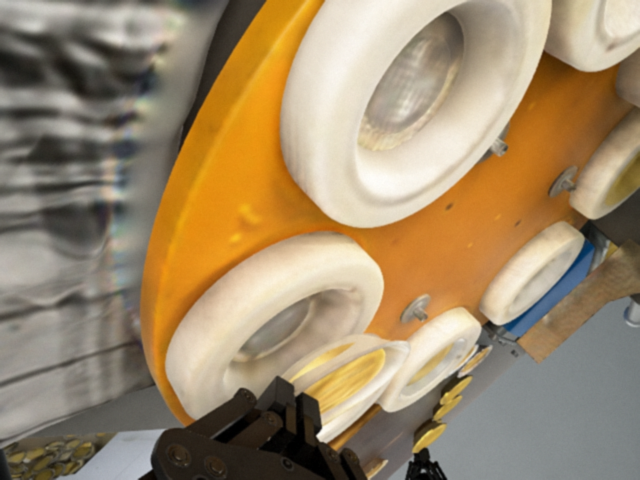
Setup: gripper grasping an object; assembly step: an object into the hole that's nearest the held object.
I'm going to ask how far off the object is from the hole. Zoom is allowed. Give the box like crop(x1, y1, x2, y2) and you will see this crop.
crop(130, 190, 420, 480)
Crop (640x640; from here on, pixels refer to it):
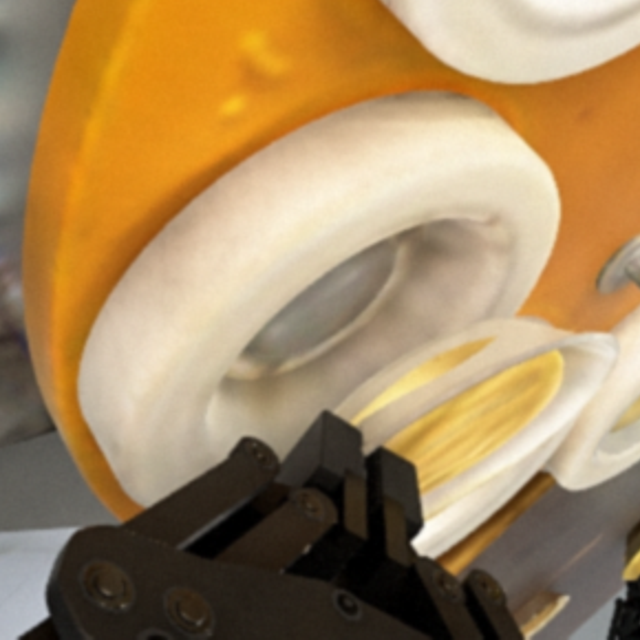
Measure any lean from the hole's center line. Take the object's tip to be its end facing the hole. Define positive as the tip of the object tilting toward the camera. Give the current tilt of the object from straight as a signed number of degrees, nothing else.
2.9
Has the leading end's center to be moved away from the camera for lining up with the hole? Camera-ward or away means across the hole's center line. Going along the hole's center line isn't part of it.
No
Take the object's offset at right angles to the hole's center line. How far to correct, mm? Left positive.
4.3 mm
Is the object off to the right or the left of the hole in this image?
The right
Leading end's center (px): (421, 388)
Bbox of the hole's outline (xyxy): [206, 219, 501, 464]
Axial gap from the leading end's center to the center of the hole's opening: 12.6 mm
